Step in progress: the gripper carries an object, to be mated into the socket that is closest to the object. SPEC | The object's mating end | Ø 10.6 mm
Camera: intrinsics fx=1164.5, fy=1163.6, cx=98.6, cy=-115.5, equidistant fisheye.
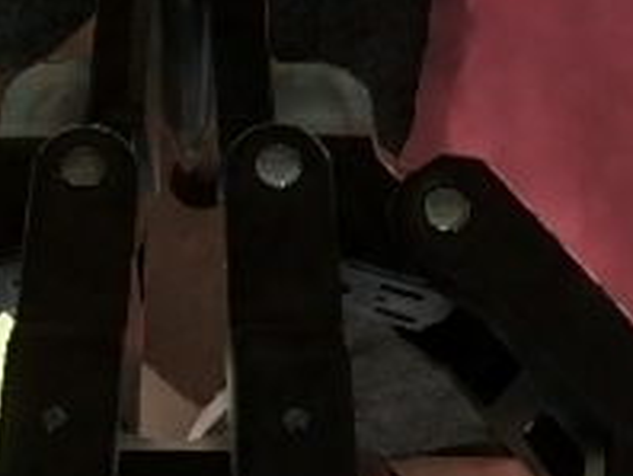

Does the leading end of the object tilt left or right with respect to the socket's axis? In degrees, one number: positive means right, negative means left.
8
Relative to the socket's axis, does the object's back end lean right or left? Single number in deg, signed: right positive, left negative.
-8
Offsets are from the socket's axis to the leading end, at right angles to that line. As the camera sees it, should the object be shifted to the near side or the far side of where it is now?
the far side
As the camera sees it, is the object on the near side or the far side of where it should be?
the near side
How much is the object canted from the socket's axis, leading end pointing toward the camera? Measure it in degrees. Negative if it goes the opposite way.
8
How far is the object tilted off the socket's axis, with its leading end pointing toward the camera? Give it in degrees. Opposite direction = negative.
8
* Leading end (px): [189, 167]
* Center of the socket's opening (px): [200, 180]
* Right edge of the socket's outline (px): [231, 187]
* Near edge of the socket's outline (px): [193, 208]
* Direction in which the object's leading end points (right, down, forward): [0.07, 0.73, 0.68]
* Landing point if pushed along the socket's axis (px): [182, 197]
